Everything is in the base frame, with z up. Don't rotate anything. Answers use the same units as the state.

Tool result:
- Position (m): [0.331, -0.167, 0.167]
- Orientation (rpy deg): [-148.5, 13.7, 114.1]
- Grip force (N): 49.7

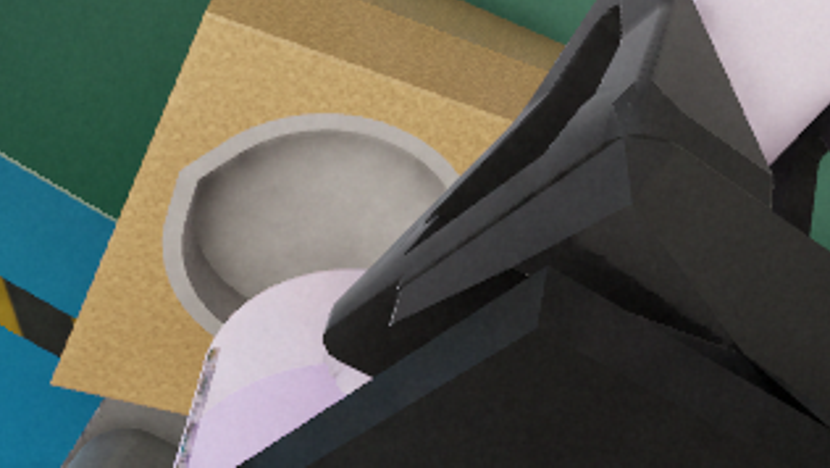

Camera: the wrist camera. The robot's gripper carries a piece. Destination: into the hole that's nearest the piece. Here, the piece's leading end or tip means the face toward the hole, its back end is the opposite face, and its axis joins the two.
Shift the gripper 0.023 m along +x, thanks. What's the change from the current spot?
[0.023, 0.000, 0.000]

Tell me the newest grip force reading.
49.7 N
